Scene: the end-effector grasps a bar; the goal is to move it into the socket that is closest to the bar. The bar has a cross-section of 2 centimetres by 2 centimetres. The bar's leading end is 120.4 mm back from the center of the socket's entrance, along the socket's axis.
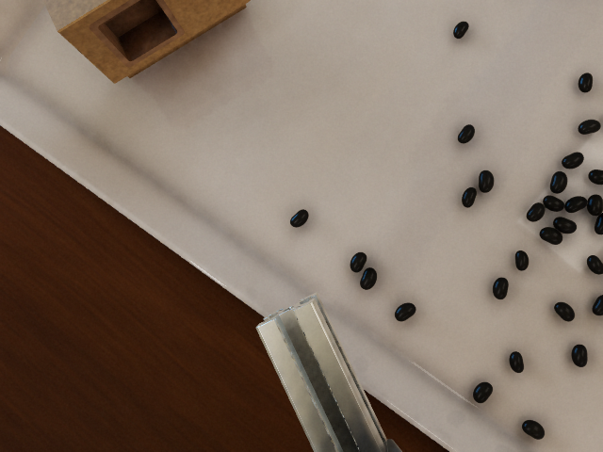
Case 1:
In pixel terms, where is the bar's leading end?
(287, 308)

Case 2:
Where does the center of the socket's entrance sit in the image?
(139, 30)

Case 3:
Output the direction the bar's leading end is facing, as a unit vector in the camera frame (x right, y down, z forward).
[-0.43, -0.90, 0.03]

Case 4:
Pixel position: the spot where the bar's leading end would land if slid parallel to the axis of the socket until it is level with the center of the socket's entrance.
(147, 43)

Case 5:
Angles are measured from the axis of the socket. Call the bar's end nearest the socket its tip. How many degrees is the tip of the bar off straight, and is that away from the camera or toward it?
15°, toward the camera

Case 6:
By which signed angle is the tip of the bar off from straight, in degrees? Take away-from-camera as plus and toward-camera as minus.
-15°

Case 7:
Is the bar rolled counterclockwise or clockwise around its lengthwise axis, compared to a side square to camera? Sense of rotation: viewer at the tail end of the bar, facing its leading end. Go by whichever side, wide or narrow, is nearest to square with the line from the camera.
Counterclockwise

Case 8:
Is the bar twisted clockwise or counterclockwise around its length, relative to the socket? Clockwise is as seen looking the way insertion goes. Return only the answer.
Counterclockwise

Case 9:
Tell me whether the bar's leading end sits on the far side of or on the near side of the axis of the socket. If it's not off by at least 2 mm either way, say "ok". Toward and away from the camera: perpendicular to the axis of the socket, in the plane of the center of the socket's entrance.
Far side

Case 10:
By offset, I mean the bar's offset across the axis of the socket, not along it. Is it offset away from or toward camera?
Away
